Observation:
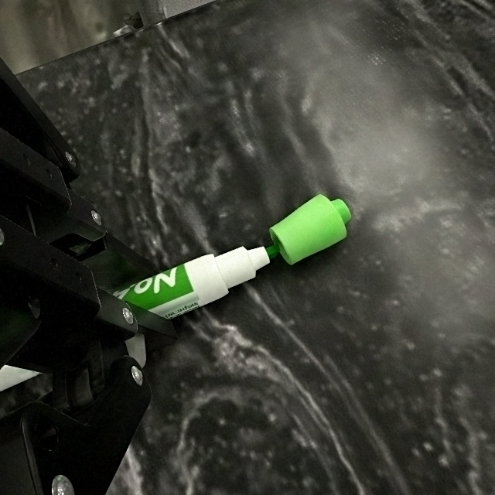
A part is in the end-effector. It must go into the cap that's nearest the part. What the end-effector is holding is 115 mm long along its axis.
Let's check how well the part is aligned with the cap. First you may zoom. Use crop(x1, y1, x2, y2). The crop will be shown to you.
crop(200, 200, 320, 320)
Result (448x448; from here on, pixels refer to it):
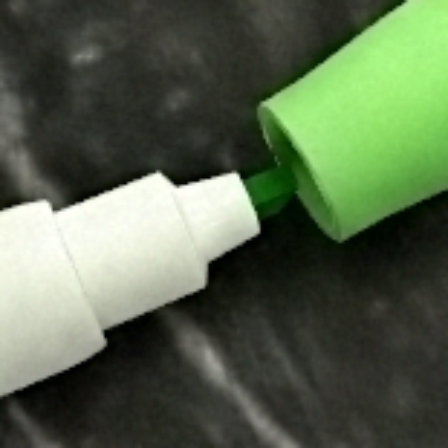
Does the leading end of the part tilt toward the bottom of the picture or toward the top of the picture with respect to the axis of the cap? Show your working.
Leading end at (294, 179)
20 mm back along its center line: (105, 257)
If it were straight, that would be at (118, 283)
The difference has a component of 29.6 px toward the top of the picture
At about 10.33 px/mm, that's 29.6 / 10.33 = 2.9 mm
Its rear end leans asin(2.9 / 20) = 8° that way, so its leading end points toward the bottom of the picture
Answer: Down
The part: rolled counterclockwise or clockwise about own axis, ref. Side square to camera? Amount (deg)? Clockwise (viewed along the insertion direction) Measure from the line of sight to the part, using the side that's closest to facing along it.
19° counterclockwise
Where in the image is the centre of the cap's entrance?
(298, 174)
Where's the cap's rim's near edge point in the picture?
(308, 168)
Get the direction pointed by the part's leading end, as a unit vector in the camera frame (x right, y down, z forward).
[0.92, -0.38, 0.06]
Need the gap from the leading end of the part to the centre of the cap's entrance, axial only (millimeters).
0.5
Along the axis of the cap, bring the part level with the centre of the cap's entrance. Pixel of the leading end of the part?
(299, 176)
